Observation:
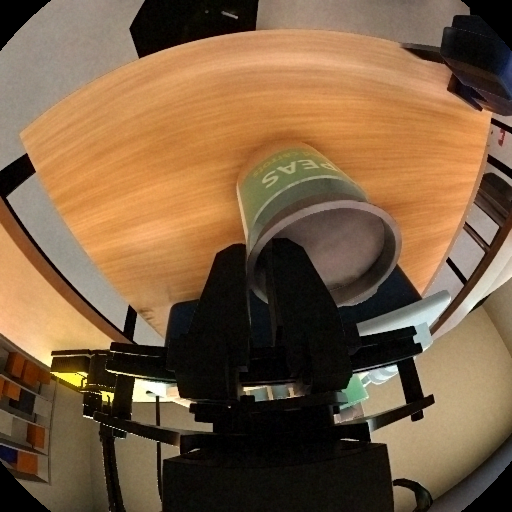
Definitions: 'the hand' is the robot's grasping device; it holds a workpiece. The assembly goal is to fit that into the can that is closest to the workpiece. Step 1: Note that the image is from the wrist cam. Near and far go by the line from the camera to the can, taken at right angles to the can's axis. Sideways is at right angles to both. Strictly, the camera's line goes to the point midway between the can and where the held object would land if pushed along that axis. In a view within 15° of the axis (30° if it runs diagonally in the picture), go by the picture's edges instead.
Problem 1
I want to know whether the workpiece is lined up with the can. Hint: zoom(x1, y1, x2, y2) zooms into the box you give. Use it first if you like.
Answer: zoom(240, 150, 450, 360)
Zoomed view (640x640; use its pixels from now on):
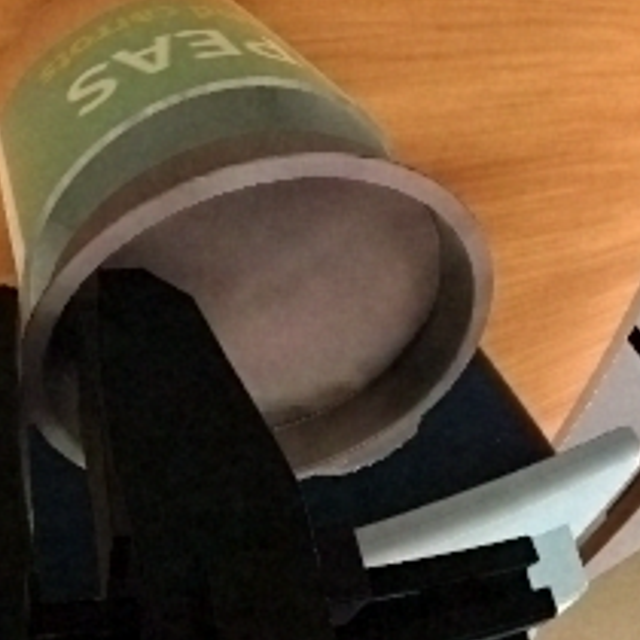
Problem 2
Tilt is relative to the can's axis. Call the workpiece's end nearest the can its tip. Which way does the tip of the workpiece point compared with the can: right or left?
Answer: Right
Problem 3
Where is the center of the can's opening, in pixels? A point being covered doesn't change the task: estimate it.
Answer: (228, 269)
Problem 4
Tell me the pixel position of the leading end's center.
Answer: (252, 312)
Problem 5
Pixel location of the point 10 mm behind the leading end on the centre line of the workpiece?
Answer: (269, 365)
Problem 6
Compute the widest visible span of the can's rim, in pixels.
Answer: 391 px
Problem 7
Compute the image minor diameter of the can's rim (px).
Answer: 287 px
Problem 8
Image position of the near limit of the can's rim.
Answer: (141, 118)
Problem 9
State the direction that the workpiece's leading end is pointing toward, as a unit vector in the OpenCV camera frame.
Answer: [-0.04, -0.72, 0.69]
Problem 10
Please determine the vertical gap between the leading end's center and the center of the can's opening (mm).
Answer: 9.7 mm
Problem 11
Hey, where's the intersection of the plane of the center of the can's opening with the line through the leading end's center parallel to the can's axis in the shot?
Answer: (229, 269)
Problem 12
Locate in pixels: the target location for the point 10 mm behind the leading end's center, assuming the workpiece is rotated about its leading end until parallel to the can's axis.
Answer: (278, 362)
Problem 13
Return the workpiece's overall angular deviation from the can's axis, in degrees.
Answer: 7 degrees
